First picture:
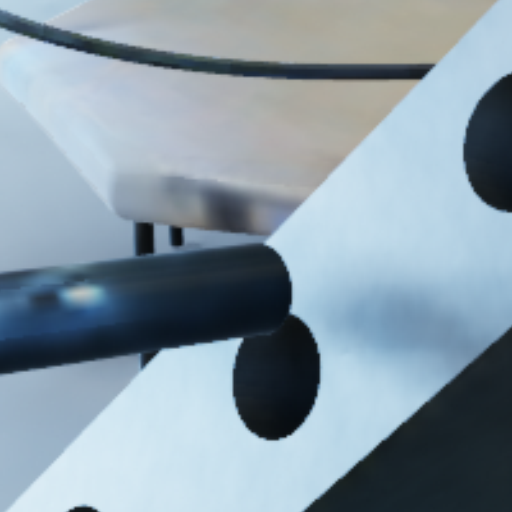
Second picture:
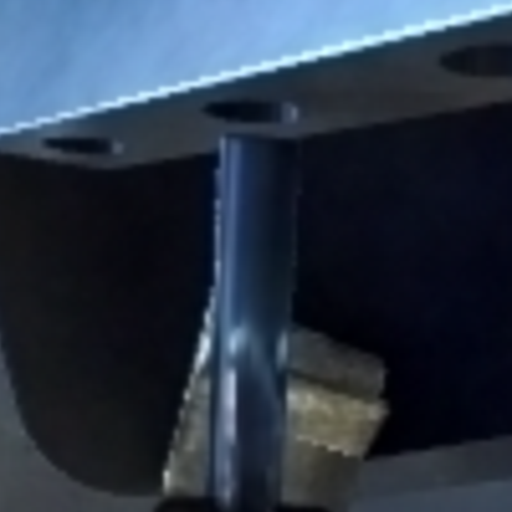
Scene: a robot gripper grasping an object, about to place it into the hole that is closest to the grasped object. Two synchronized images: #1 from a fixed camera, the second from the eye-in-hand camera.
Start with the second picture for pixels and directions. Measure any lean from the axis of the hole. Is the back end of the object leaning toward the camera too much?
No

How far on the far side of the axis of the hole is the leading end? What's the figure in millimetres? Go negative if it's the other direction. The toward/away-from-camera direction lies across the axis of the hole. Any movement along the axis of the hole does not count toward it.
-7.9

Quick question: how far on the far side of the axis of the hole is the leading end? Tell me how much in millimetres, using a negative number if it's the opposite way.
-7.9

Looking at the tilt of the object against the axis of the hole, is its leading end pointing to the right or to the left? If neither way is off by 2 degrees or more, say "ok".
ok

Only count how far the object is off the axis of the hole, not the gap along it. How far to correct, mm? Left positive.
0.8 mm

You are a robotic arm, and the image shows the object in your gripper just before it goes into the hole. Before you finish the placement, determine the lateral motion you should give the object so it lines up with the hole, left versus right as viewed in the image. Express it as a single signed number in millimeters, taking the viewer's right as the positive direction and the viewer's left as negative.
-0.8 mm
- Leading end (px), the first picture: (264, 287)
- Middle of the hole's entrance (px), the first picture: (275, 375)
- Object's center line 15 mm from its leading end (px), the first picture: (130, 305)
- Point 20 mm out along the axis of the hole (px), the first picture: (105, 352)
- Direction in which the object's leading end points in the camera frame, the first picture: [0.81, -0.09, 0.58]
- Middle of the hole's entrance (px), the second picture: (254, 112)
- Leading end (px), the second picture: (260, 136)
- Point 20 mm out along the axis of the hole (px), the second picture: (247, 289)
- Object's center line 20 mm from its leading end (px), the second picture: (251, 322)
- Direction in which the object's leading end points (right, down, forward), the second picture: [0.05, -0.99, -0.14]
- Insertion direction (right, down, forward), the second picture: [0.04, -0.99, 0.09]
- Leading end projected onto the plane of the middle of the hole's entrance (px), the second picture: (262, 96)
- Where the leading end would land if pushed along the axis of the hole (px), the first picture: (299, 293)

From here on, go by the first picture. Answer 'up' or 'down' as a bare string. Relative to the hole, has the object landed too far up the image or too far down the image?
up

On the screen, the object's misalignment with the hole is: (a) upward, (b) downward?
(a) upward
